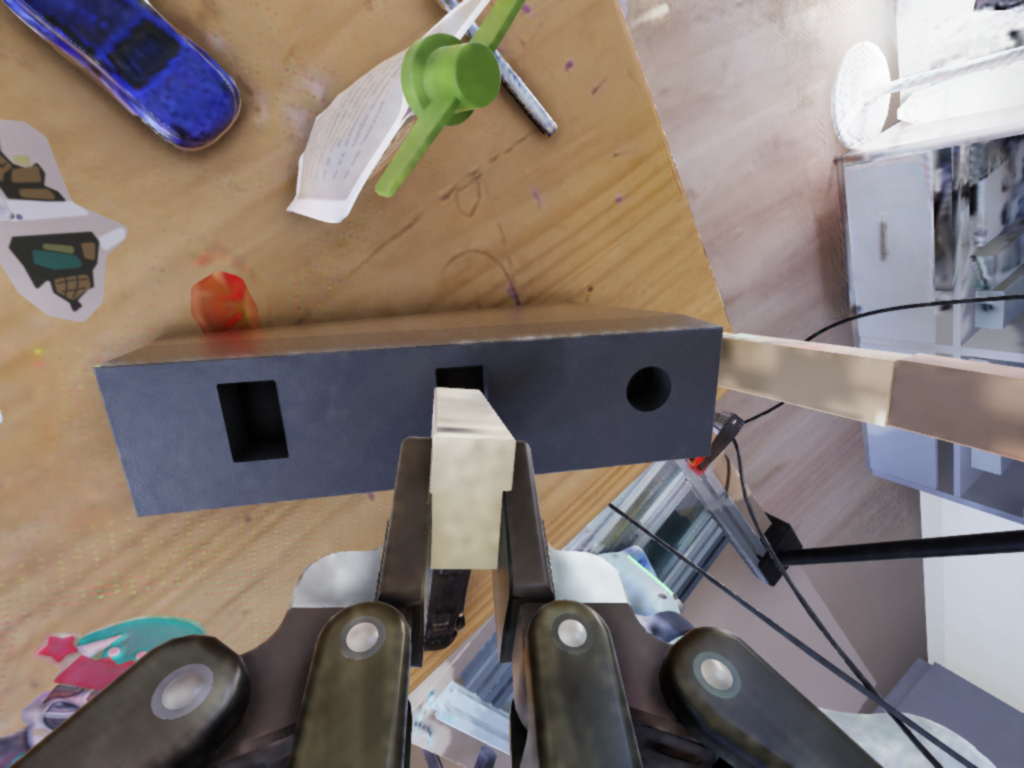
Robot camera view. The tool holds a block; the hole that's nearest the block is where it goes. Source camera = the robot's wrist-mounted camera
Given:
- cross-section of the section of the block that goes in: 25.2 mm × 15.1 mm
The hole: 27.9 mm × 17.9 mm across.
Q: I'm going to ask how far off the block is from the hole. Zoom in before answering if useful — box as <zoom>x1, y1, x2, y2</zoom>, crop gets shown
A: <zoom>280, 250, 670, 640</zoom>
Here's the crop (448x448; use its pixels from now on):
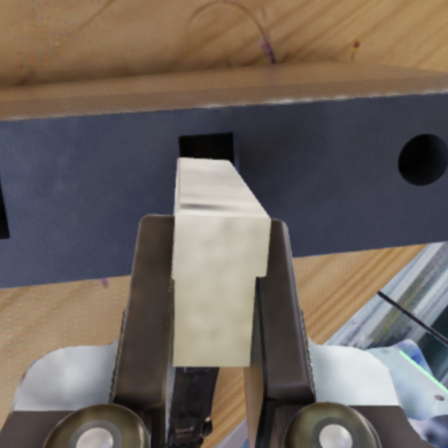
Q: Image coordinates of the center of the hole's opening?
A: (210, 177)
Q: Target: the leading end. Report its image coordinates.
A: (201, 201)
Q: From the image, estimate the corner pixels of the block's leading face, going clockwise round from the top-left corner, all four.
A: (177, 156), (230, 160), (223, 244), (171, 242)
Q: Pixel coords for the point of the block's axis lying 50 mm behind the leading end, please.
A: (211, 251)
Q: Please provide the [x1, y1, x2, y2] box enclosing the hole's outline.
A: [178, 131, 241, 222]
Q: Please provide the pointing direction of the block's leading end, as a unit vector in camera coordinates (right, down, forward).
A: [-0.16, -0.12, 0.98]
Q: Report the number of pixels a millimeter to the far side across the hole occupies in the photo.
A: 3.1
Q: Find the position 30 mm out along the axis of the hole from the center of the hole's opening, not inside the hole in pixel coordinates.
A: (219, 216)
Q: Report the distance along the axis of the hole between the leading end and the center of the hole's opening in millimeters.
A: 10.9 mm
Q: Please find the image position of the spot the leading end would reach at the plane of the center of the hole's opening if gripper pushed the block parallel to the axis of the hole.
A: (199, 188)
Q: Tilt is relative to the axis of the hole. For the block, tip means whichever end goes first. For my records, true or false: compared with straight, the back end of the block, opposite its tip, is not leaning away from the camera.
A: True
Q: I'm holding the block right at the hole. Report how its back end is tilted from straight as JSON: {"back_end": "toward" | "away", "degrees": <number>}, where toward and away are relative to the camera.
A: {"back_end": "toward", "degrees": 10.0}
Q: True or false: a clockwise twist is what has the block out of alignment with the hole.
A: True
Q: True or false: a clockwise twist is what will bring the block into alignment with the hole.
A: False
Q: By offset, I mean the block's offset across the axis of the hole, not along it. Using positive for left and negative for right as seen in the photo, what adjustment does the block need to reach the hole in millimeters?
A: -4.1 mm
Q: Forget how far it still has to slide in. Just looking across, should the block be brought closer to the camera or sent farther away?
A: closer
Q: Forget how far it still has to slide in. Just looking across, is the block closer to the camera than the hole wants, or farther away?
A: farther away
